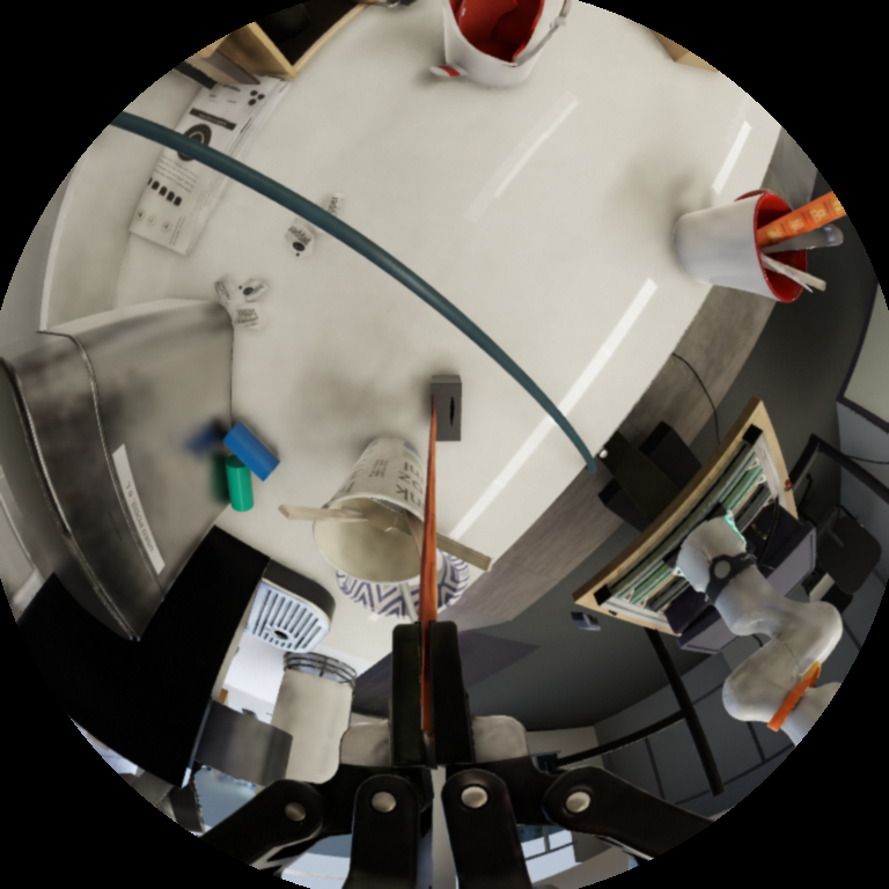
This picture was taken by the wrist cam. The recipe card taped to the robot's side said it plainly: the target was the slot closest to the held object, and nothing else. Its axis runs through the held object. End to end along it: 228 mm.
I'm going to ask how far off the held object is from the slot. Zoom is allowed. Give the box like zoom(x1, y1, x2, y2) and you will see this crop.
zoom(370, 340, 490, 460)
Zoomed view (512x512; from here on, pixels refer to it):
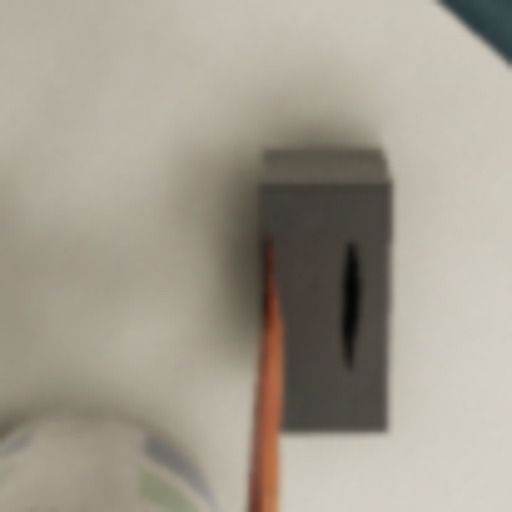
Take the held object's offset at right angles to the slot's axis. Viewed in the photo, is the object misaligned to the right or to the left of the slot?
Left
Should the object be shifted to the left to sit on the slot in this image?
No
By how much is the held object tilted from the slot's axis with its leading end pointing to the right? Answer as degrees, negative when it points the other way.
0
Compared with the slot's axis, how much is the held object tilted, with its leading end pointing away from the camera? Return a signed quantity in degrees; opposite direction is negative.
2
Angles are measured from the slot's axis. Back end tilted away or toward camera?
toward
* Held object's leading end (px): (271, 301)
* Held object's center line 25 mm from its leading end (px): (270, 348)
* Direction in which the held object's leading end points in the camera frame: [-0.02, -0.42, 0.91]
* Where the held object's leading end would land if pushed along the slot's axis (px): (272, 298)
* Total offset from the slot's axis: 15.3 mm
